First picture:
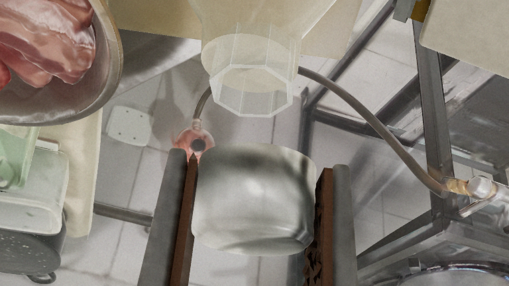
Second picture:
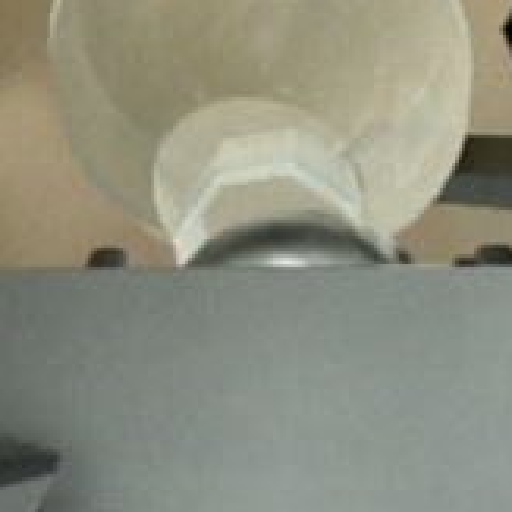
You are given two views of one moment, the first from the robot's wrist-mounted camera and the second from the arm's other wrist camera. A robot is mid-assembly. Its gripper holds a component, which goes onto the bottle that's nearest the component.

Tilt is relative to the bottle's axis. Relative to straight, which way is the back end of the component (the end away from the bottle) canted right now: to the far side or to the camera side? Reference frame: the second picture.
Far side
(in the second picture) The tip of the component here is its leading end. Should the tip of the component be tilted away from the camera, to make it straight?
Yes
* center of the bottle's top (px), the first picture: (251,92)
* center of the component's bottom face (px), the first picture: (257,166)
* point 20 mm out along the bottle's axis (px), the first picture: (243,151)
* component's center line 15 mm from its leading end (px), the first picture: (252,223)
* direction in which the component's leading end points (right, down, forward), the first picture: [0.09, -0.90, 0.42]
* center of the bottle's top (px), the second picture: (272,260)
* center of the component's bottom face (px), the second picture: (303,342)
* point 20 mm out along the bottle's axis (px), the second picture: (265,327)
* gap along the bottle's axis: 24 mm
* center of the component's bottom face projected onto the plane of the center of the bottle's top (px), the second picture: (305,259)
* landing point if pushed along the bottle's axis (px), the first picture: (265,94)
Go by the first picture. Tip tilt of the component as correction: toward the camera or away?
As correction, the tip should be tilted 9.2° away from the camera.
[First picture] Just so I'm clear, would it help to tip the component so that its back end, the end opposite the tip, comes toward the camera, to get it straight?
Yes
